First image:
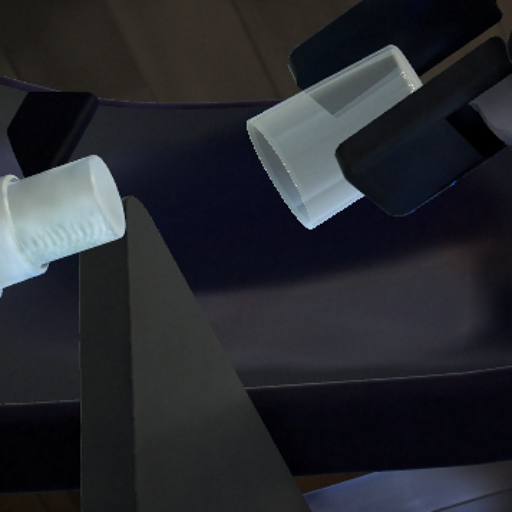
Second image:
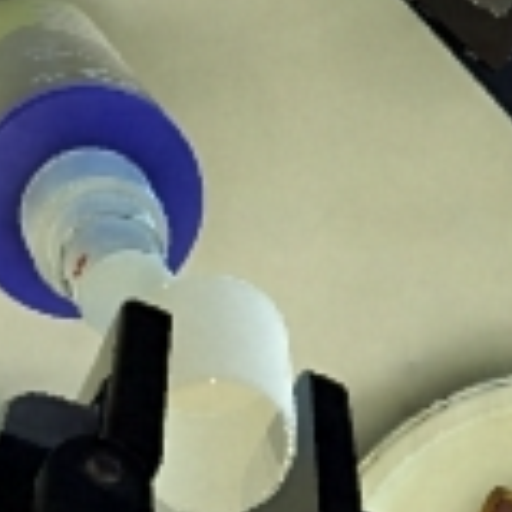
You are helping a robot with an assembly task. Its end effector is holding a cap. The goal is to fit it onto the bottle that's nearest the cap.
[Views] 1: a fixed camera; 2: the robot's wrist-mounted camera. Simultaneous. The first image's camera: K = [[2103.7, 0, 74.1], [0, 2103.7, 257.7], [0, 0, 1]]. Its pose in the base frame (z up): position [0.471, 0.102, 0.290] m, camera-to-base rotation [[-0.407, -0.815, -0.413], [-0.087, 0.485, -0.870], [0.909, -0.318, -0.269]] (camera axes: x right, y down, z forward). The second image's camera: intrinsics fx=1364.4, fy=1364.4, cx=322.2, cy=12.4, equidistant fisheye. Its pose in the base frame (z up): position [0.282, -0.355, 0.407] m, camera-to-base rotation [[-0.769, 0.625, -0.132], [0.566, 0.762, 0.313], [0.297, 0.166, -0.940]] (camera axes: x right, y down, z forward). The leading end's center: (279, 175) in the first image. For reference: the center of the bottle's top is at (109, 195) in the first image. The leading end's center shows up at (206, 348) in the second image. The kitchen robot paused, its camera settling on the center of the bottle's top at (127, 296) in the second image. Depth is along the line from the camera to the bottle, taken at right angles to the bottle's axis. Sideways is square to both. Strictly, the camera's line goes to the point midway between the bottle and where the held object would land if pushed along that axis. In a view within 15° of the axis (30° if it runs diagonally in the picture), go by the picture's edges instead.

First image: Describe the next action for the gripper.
Tilt the cap's back end 11 deg down in the image, pivoting on its leading end. Move the cap 7.3 mm up in the image and 2.2 mm toward the camera. Then push it straight on.
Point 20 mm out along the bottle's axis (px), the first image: (204, 161)
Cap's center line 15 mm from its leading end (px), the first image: (346, 135)
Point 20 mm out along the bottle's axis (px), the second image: (148, 342)
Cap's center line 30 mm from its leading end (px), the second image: (214, 444)
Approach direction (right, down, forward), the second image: [-0.30, -0.17, 0.94]
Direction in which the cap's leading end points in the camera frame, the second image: [-0.11, -0.19, 0.97]
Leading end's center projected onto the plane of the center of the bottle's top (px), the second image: (165, 273)
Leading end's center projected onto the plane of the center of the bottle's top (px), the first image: (124, 229)
